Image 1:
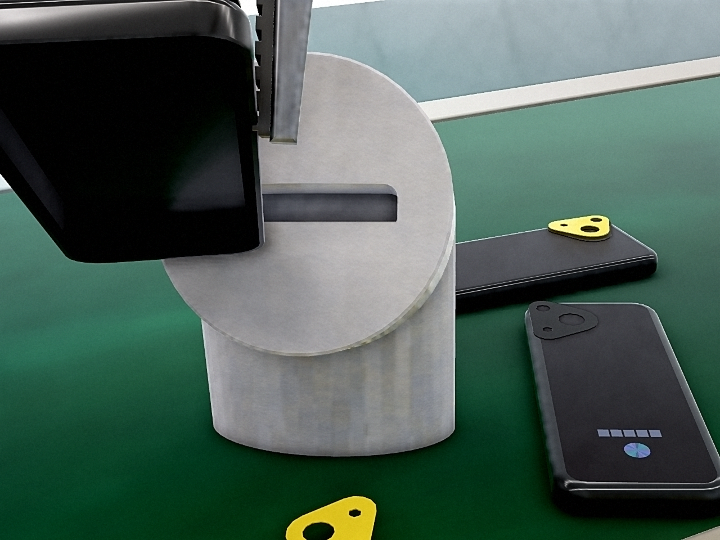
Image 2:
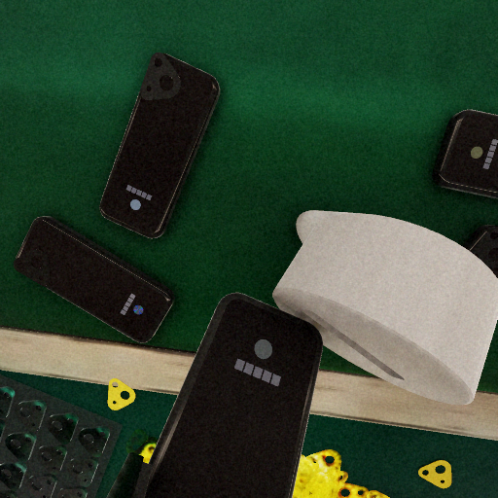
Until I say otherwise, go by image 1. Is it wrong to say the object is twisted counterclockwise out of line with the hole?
No
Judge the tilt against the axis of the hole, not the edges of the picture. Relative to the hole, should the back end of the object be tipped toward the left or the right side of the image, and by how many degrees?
Toward the left side, 11 degrees
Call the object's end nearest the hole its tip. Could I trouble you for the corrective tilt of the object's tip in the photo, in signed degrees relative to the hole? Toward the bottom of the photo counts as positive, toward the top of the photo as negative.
-12°
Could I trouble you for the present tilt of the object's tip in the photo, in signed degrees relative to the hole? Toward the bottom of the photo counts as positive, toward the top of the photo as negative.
+12°
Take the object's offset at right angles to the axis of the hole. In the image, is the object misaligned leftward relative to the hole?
Yes
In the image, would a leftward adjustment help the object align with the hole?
No
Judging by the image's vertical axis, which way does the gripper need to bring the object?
Up
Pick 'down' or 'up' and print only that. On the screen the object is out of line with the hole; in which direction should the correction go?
up
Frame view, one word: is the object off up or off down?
down
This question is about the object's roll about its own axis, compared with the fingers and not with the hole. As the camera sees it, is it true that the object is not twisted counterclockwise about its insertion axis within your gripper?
No
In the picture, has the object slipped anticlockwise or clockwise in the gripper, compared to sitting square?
anticlockwise
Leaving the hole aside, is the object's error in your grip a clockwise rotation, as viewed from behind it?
No
